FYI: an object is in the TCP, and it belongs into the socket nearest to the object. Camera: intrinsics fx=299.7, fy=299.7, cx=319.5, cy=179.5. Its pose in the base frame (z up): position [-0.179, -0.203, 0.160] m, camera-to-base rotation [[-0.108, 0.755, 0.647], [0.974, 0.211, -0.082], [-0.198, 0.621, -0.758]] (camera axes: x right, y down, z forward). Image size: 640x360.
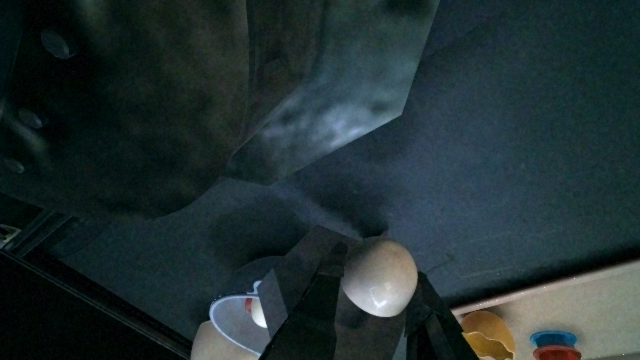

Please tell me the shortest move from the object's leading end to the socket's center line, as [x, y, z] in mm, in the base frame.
[-1.8, -4.5, -0.5]
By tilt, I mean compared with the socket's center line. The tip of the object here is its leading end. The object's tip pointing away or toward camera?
away
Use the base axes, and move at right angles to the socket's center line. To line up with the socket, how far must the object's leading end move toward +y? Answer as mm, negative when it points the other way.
-4.5
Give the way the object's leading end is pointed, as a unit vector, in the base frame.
[0.98, -0.16, 0.08]
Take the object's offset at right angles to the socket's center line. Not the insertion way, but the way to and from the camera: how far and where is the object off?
2.6 mm too far from the camera
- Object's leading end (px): (373, 282)
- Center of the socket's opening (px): (346, 291)
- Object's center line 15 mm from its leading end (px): (384, 265)
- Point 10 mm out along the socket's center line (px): (356, 284)
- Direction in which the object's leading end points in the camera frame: [-0.28, 0.76, 0.59]
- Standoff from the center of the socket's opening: 19.4 mm
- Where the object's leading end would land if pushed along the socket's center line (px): (353, 295)
